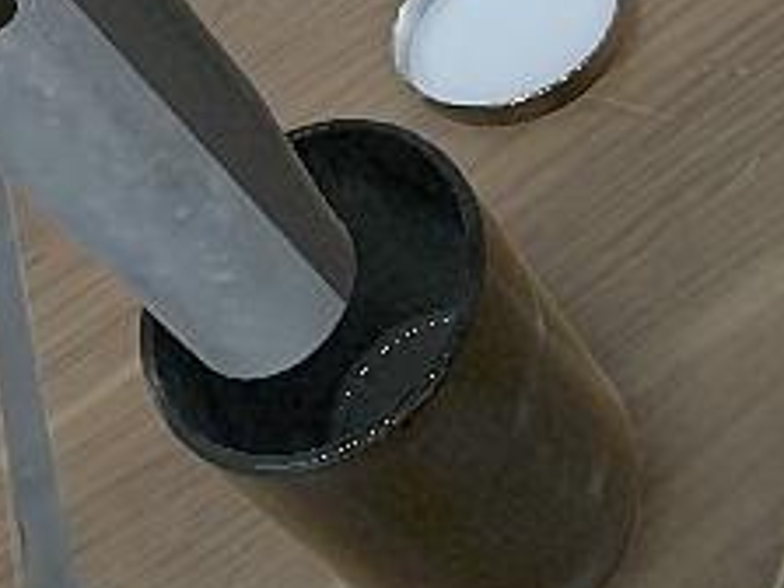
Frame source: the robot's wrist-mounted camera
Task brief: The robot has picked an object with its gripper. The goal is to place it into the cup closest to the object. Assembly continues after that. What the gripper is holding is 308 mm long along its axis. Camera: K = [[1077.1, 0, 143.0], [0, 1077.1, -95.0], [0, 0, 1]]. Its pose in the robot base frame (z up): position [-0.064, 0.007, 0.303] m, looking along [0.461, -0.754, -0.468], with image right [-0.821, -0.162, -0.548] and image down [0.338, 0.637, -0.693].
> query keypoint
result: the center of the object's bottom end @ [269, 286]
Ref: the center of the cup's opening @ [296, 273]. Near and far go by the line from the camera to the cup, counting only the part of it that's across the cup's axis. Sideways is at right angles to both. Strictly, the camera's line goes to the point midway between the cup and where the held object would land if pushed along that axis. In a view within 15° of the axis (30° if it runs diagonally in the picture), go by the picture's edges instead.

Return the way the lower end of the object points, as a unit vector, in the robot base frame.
[0.00, 0.00, -1.00]
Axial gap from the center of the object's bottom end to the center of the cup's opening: 2.8 mm
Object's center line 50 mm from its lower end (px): [155, 164]
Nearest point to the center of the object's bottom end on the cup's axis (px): [290, 267]
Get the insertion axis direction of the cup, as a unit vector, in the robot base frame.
[0.00, 0.00, -1.00]
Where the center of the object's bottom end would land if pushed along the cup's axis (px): [275, 292]
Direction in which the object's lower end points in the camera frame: [0.55, 0.69, 0.47]
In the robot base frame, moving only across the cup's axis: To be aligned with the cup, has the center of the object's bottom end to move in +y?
No
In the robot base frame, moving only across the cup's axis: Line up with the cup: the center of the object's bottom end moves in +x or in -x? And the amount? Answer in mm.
-x, 5.4 mm
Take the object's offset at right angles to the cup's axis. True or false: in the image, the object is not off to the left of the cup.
False
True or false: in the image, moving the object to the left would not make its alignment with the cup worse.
False
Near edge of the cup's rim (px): [407, 390]
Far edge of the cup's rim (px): [213, 185]
